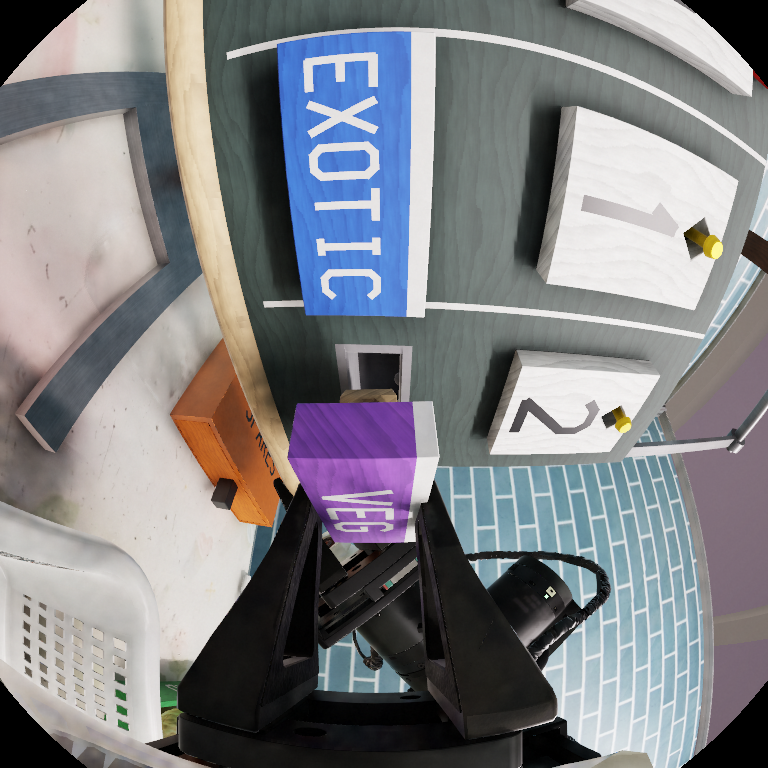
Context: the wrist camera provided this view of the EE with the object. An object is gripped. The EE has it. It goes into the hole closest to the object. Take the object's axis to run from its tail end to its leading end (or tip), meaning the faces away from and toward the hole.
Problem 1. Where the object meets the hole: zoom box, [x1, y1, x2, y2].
[170, 290, 460, 580]
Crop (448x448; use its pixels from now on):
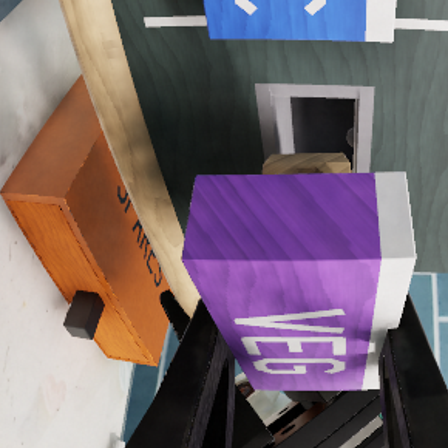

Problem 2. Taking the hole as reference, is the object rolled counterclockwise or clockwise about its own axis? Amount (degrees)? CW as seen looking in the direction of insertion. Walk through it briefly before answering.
Across its leading end, its midline runs from (277, 203) to (345, 202)
Matched to the hole, that would run from (277, 203) to (345, 202)
So it's rolled about 0°
=> 0°

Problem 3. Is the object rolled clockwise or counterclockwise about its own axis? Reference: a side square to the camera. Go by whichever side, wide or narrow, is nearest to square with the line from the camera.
Counterclockwise

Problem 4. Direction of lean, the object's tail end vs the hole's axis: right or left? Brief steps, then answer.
Leading end at (311, 203)
30 mm back along its center line: (309, 320)
If it were straight, that would be at (298, 314)
The difference has a component of 12.2 px right
At about 4.87 px/mm, that's 12.2 / 4.87 = 2.5 mm
Its tail end leans asin(2.5 / 30) = 5° that way, so its leading end points left
=> Right

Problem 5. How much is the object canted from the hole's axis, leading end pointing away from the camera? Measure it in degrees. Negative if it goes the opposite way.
-5

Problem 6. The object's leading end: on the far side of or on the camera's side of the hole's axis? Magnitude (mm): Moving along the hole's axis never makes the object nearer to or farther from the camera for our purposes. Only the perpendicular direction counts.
Camera's side, 1.8 mm

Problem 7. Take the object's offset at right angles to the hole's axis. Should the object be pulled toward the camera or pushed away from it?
pushed

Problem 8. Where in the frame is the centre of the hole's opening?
(316, 160)

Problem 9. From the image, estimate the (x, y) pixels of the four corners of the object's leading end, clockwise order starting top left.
(268, 151), (345, 150), (344, 243), (284, 244)

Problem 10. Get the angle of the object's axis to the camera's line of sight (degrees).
55°

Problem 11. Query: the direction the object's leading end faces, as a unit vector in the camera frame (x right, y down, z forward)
[-0.01, -0.75, 0.66]

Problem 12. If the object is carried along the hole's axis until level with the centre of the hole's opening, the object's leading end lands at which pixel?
(316, 155)
